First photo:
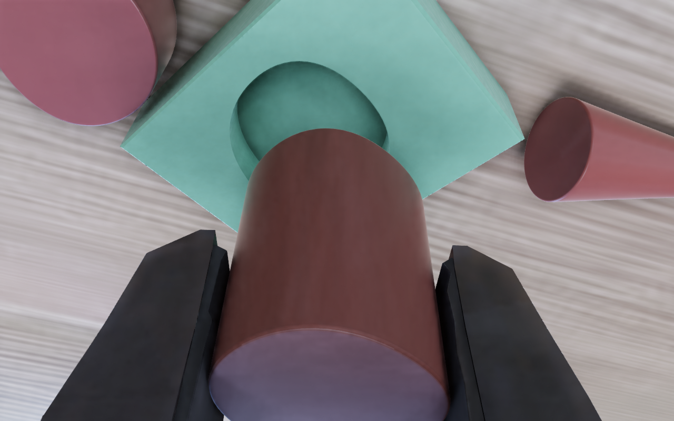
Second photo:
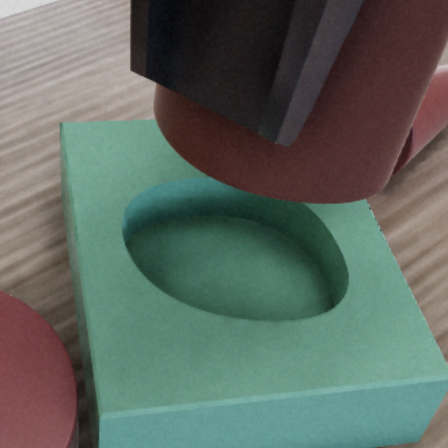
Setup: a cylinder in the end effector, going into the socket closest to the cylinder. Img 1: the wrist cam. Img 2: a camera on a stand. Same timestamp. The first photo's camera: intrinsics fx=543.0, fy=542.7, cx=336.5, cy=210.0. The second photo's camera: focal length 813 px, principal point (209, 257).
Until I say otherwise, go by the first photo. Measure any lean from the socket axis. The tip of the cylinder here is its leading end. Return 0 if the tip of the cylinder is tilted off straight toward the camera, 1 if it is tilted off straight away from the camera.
0

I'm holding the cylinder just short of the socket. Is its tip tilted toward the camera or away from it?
Toward the camera.

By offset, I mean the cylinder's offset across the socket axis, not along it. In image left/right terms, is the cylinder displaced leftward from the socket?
No

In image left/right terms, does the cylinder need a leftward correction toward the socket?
Yes

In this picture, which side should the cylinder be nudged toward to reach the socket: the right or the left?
It should be nudged toward the left.
